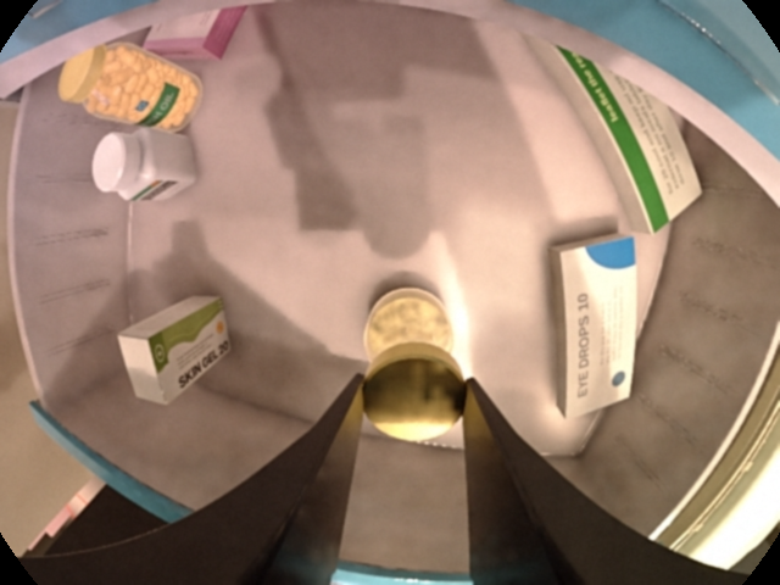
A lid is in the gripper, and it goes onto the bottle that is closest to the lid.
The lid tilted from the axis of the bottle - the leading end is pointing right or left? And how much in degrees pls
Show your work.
Leading end at (414, 386)
10 mm back along its center line: (414, 402)
If it were straight, that would be at (414, 402)
The difference has a component of 0.2 px left
At about 2.95 px/mm, that's 0.2 / 2.95 = 0.1 mm
Its rear end leans asin(0.1 / 10) = 1° that way, so its leading end points right
Answer: 1° right
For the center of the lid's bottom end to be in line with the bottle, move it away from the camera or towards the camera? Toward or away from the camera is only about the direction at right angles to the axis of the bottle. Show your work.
Leading end at (414, 386), bottle at (409, 363)
Gap along the axis ≈ 28.2 mm
Pushed straight on, it lands at (413, 353)
Its miss has a component of 9.6 px towards the camera
Scale that way ≈ 1.97 px/mm
Offset = 9.6 / 1.97 = 4.9 mm
Answer: away
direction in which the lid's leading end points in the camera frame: [0.07, -0.28, 0.96]
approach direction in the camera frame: [0.06, -0.26, 0.96]
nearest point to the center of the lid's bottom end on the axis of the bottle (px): (408, 397)
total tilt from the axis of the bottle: 2°
